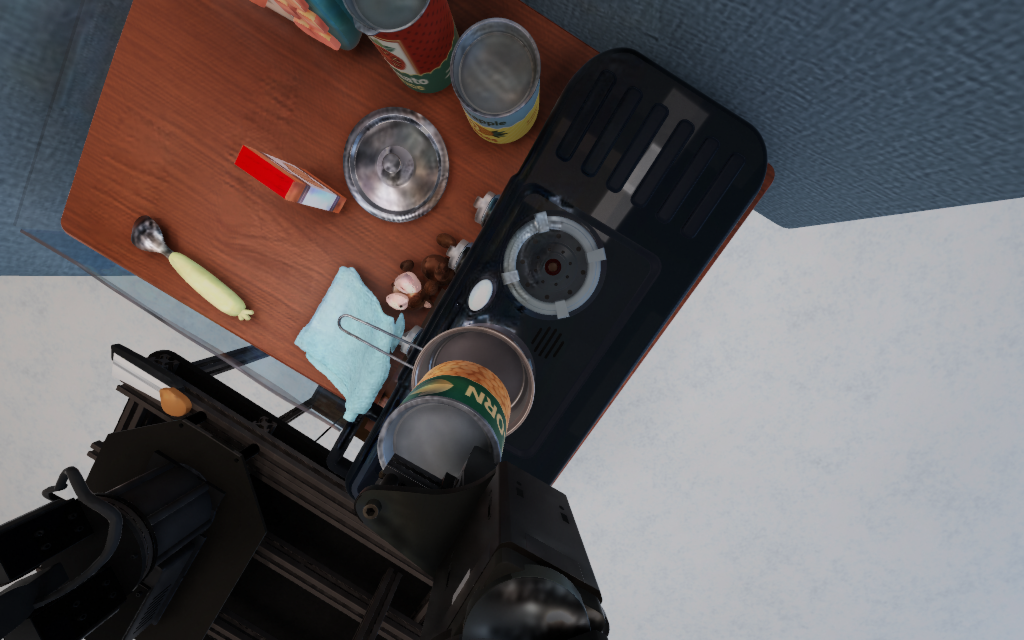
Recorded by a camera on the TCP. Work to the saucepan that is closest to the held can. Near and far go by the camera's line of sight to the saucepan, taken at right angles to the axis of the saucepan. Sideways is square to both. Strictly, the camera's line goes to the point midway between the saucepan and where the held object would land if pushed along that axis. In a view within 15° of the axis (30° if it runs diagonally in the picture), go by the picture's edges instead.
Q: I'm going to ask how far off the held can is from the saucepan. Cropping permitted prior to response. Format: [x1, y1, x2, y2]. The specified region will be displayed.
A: [350, 290, 570, 510]
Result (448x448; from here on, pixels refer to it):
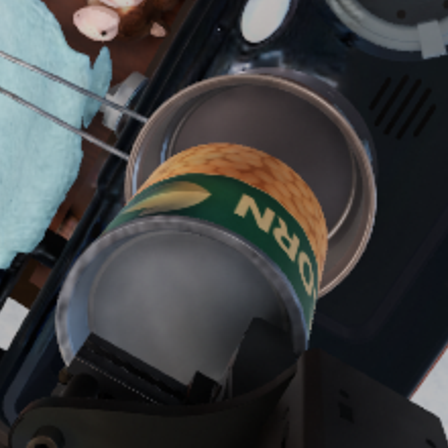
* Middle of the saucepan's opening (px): (248, 199)
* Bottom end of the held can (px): (230, 234)
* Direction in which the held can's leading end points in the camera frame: [0.10, -0.24, 0.97]
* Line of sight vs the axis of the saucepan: 23°
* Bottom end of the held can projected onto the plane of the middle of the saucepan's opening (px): (247, 199)
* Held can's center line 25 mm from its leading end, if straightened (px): (212, 268)

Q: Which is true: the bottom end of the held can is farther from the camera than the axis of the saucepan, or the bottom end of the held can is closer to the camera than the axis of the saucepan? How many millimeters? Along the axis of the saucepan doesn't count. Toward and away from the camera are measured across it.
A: 0 mm

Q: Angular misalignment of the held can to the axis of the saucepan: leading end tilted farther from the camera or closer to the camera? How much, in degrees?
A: 5° closer

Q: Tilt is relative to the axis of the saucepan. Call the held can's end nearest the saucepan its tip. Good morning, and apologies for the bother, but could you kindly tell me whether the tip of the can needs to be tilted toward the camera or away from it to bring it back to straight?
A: Away
